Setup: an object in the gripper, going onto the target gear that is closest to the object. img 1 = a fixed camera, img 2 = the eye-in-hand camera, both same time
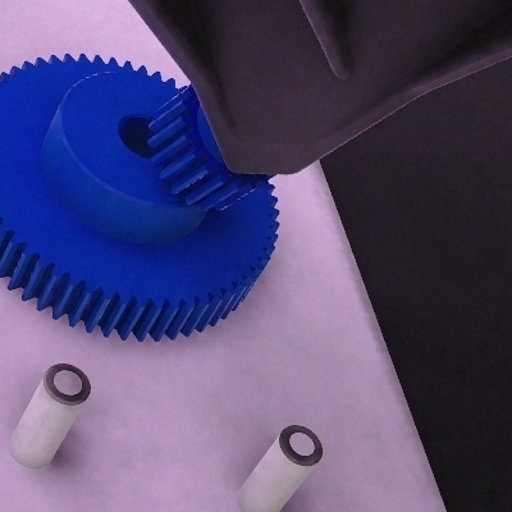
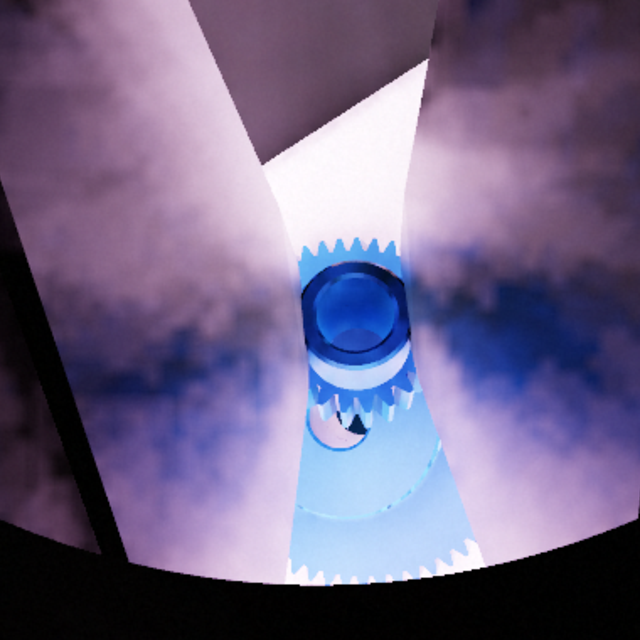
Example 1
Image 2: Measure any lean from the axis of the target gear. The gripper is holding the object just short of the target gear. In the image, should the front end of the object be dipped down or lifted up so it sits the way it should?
up
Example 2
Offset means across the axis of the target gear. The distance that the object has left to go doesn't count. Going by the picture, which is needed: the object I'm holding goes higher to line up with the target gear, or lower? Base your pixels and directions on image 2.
lower
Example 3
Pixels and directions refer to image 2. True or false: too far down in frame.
False
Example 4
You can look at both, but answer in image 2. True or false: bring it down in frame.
True
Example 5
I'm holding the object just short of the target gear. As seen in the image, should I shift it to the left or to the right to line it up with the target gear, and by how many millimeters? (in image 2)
To the left, 4.1 mm
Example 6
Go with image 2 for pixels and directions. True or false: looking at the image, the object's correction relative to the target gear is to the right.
False
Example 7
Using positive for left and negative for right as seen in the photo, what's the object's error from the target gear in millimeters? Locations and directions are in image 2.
-4.1 mm
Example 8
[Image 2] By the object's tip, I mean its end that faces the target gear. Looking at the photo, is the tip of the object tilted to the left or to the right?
To the left.
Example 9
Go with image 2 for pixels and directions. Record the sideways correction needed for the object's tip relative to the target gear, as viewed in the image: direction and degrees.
Right, 9°
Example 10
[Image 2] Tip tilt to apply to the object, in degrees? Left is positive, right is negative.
-9°
